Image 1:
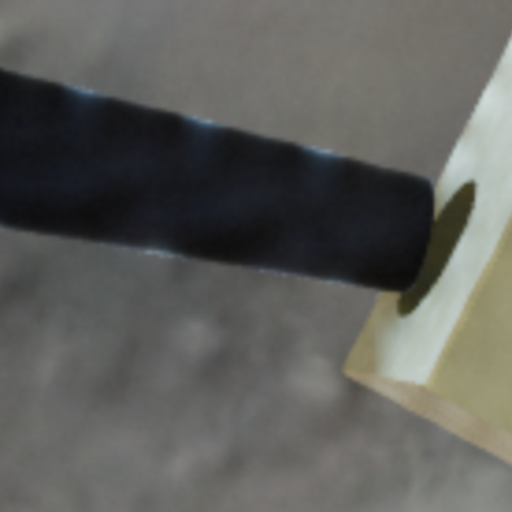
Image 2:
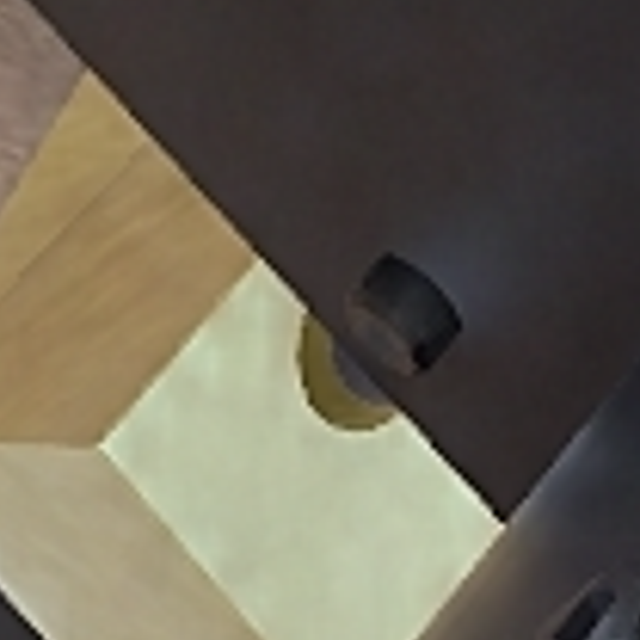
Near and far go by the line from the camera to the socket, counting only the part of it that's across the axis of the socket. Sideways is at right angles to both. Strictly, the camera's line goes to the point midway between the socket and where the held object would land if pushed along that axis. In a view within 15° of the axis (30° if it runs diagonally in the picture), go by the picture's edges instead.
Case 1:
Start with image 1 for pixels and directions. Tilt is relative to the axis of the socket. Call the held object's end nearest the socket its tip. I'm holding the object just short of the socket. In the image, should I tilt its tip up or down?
Down

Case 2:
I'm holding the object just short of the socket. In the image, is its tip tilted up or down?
Up
